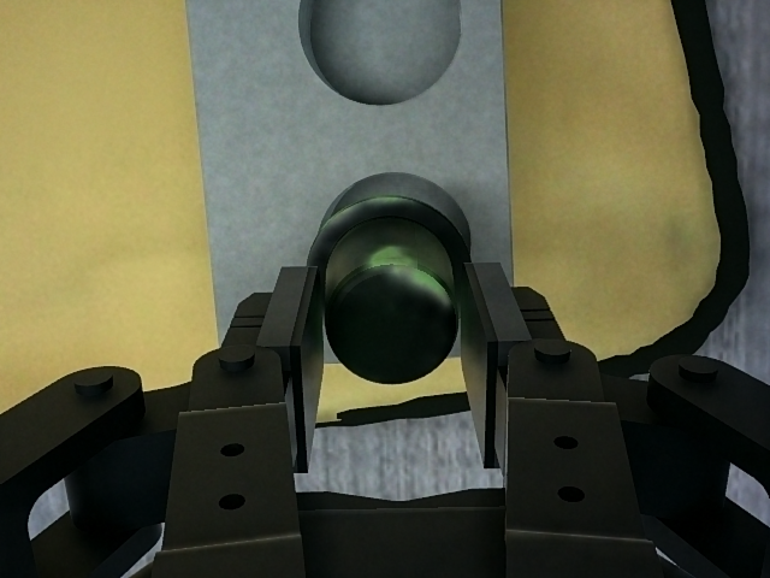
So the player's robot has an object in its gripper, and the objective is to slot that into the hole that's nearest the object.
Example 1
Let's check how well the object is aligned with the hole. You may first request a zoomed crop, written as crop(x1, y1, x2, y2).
crop(200, 150, 550, 500)
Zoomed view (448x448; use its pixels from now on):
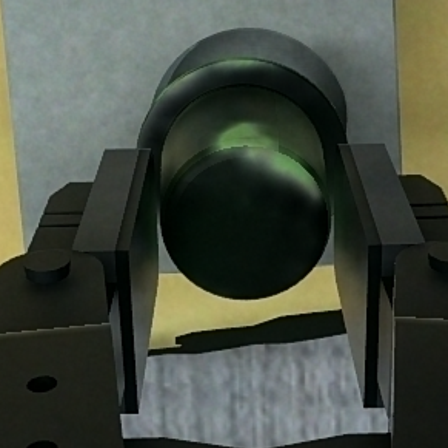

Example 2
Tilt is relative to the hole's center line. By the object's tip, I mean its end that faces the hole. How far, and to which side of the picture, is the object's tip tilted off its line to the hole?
5° to the left

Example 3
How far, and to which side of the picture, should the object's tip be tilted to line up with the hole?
5° to the right

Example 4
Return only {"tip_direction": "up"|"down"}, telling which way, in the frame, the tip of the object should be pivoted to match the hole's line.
{"tip_direction": "down"}

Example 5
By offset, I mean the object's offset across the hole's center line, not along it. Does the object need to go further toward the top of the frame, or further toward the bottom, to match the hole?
Further toward the top

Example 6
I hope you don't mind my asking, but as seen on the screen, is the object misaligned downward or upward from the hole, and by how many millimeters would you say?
Downward, 2 mm

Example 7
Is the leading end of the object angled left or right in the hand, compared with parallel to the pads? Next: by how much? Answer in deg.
0°

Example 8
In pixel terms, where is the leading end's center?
[242, 161]

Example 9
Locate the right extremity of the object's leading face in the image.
[348, 159]

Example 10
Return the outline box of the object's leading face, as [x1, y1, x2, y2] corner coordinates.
[136, 57, 347, 258]

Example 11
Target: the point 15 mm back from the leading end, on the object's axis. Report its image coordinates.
[244, 192]

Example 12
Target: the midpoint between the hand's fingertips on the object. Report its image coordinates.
[246, 225]

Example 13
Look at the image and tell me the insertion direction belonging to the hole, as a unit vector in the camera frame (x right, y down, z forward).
[0.07, -0.16, 0.98]

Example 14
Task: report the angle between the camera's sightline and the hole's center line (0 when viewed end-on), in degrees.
8

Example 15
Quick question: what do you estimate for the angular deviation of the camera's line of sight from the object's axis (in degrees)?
18

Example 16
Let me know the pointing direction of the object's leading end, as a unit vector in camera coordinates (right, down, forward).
[-0.01, -0.32, 0.95]

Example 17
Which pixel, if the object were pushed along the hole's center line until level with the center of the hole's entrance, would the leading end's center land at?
[249, 143]
